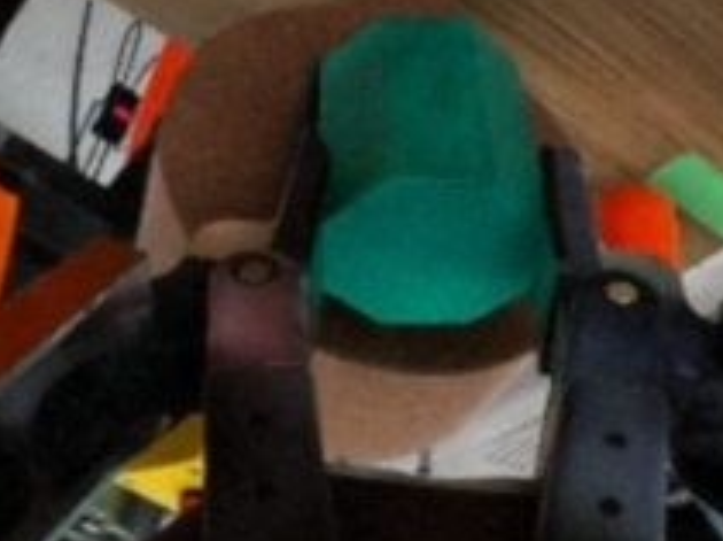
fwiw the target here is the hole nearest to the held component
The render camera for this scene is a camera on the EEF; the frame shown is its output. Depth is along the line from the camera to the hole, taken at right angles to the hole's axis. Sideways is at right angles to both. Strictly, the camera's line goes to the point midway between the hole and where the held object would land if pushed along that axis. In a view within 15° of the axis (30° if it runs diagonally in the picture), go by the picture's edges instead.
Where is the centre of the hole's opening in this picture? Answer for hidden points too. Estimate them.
[393, 162]
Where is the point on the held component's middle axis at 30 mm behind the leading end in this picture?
[432, 122]
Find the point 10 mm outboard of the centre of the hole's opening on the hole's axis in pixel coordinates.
[409, 131]
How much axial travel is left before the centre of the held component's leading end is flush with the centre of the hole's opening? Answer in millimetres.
4.1 mm
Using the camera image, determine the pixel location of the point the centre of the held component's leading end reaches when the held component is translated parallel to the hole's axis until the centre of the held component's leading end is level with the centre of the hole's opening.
[410, 247]
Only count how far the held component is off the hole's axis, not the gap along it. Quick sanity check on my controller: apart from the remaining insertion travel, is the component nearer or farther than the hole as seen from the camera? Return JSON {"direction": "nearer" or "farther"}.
{"direction": "nearer"}
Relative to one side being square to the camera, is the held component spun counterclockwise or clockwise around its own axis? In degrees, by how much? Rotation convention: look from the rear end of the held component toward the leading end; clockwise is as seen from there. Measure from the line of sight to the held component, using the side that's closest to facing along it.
counterclockwise, 9°
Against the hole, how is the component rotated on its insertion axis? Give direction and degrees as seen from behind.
Anticlockwise 7°
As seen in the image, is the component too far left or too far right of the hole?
Too far right
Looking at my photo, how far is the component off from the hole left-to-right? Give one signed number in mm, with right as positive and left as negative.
+11.4 mm
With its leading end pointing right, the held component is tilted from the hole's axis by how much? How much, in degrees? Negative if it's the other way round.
+15
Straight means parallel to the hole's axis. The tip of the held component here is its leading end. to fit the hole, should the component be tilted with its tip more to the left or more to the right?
left
